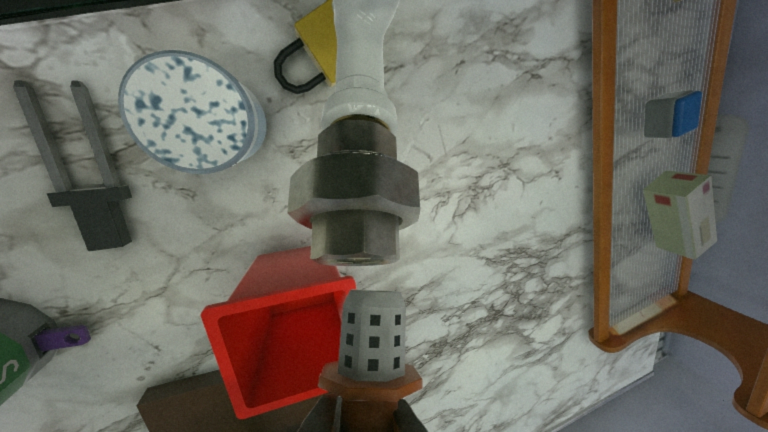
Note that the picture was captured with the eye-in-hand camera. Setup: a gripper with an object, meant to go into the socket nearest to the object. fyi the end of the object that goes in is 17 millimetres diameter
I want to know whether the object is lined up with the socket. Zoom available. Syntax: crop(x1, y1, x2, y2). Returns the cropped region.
crop(200, 122, 510, 432)
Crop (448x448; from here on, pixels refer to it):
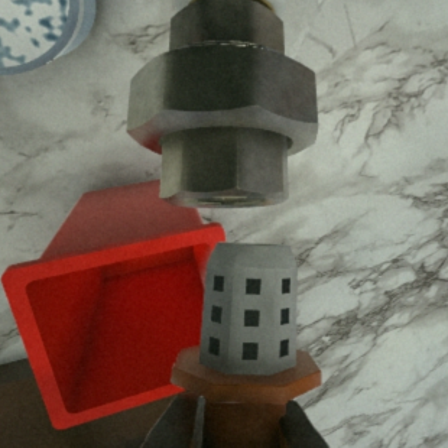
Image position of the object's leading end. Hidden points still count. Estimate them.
(252, 243)
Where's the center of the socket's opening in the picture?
(226, 202)
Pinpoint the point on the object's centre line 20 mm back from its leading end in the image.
(246, 356)
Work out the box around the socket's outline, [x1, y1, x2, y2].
[181, 197, 271, 207]
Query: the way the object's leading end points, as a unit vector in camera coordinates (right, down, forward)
[0.04, -0.96, 0.27]
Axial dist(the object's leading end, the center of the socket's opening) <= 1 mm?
No
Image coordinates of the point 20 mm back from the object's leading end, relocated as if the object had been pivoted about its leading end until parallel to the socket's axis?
(253, 356)
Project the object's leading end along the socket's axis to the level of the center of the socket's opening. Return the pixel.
(252, 200)
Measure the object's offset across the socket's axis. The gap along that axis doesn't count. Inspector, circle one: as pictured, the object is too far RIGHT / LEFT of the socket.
Right
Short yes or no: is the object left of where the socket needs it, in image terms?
No
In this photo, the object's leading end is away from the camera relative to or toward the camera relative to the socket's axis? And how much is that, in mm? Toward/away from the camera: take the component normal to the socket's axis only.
Unclear from this view: somewhere between 7 mm toward and 5 mm away. A closer look or another angle would help.
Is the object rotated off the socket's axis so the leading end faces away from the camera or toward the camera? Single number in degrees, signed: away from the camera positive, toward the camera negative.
-1.0
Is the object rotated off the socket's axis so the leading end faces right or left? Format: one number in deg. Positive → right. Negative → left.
3.7
